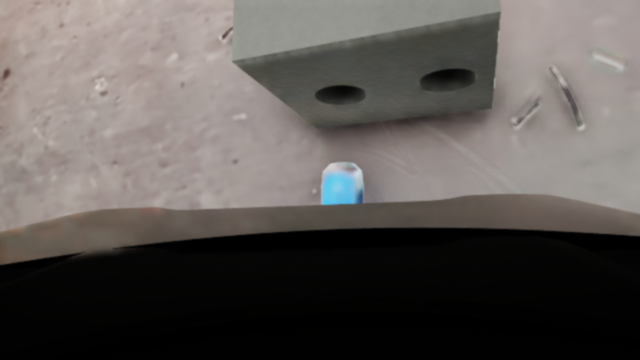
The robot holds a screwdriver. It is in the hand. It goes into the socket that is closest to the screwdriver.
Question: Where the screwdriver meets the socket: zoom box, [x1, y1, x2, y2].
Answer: [260, 70, 420, 230]
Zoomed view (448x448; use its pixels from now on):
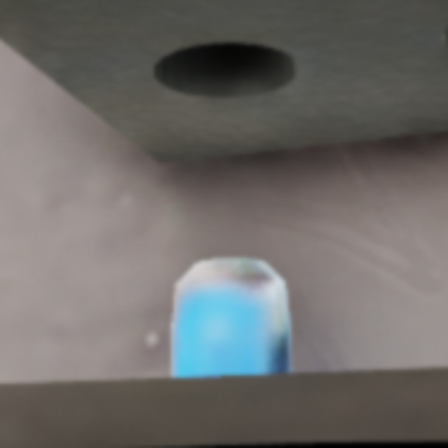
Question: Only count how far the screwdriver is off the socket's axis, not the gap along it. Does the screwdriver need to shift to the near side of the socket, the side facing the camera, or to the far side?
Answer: near
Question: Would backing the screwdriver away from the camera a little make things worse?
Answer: Yes
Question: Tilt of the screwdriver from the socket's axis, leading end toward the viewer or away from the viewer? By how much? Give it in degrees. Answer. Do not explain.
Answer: toward, 1°
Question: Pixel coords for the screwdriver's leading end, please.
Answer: x=230, y=260
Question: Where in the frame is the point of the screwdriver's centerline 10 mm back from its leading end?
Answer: x=231, y=340
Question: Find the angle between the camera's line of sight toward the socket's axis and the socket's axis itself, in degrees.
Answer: 69°
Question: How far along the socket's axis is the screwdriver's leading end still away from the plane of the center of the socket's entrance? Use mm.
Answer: 23.9 mm
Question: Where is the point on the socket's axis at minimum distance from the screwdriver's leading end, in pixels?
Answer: x=227, y=257
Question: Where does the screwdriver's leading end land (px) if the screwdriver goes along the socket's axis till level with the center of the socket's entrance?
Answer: x=228, y=78
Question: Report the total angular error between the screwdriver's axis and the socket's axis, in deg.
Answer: 1°
